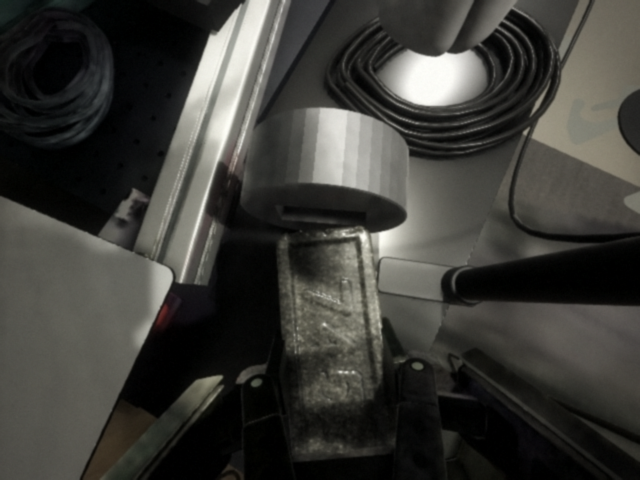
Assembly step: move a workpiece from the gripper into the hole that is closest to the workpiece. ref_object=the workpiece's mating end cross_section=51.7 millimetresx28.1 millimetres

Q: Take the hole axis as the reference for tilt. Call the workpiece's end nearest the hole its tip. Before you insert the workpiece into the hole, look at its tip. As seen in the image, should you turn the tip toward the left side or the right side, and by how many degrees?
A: The right side, 11.2 degrees
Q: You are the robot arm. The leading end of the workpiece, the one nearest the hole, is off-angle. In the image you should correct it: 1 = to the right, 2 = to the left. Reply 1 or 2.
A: 1
